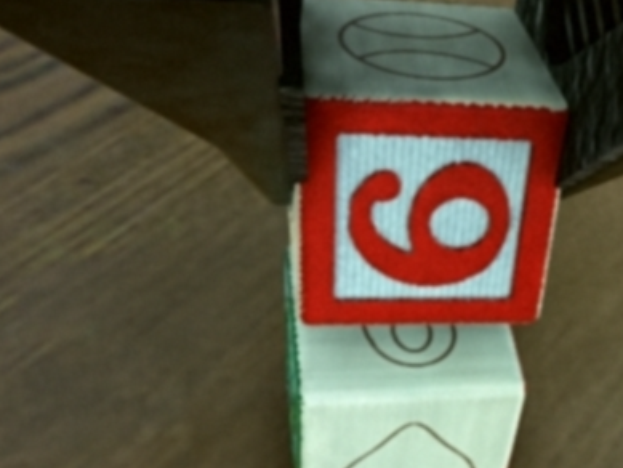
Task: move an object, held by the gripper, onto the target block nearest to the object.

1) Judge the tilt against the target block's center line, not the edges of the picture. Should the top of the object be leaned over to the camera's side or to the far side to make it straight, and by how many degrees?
To the camera's side, 10 degrees.
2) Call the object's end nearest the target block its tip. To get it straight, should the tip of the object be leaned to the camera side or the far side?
Lean it 10° to the far side.
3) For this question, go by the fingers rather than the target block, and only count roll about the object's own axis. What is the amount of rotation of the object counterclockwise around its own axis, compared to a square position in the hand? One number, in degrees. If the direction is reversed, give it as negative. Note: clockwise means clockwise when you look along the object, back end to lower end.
0
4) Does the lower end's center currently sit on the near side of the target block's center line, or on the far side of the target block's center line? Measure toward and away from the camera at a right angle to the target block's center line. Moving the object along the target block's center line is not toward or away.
Far side
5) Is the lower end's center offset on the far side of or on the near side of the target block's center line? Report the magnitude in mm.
1.8 mm to the far side
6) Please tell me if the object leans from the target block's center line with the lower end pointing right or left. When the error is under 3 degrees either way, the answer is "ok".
ok
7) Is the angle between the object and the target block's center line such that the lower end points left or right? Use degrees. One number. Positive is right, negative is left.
1
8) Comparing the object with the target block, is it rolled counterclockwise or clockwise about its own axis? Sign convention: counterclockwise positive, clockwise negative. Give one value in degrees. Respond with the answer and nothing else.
-1
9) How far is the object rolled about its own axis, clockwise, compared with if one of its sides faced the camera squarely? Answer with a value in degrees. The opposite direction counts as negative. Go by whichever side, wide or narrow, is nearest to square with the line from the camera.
-9
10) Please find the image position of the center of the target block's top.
[403, 311]
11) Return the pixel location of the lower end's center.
[407, 263]
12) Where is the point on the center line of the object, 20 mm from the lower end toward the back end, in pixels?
[417, 125]
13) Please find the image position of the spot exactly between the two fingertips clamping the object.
[404, 164]
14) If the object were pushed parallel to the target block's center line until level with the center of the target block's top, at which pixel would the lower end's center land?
[404, 302]
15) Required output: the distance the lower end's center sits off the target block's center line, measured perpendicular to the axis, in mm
1.8
